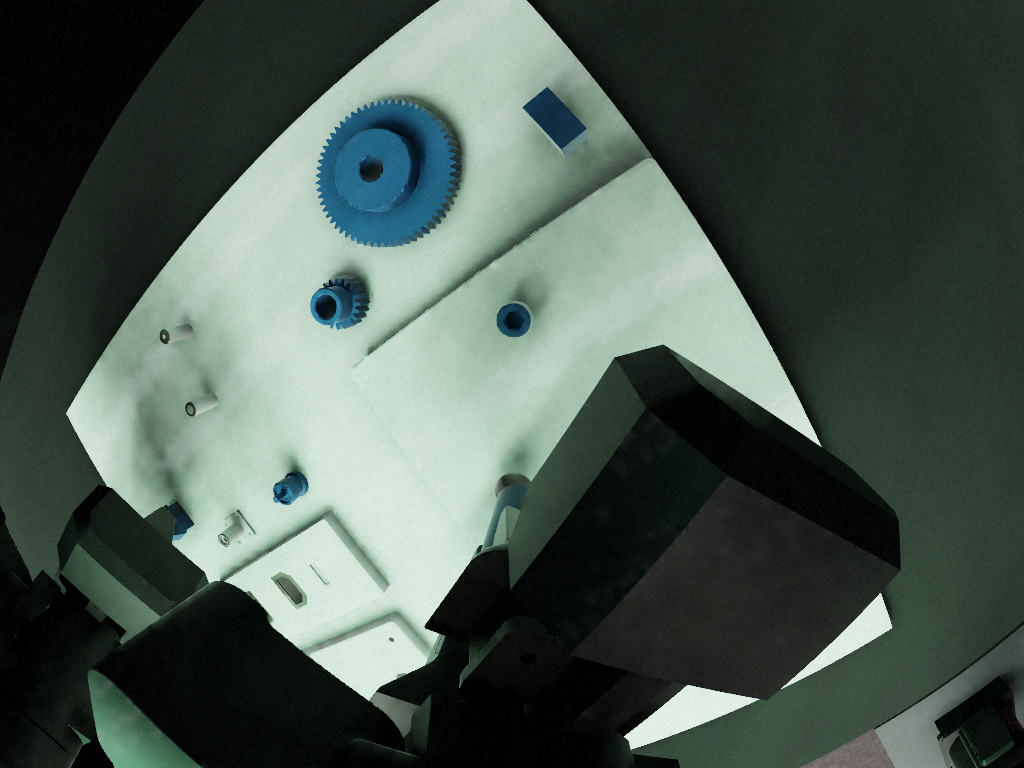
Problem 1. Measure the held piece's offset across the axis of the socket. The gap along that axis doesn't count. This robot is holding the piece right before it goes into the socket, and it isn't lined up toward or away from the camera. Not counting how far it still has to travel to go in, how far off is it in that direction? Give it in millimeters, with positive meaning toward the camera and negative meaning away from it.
+2.8 mm

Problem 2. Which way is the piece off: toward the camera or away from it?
Toward the camera, 2.8 mm.

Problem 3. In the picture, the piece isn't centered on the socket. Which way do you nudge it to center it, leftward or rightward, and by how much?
Leftward, 2.3 mm
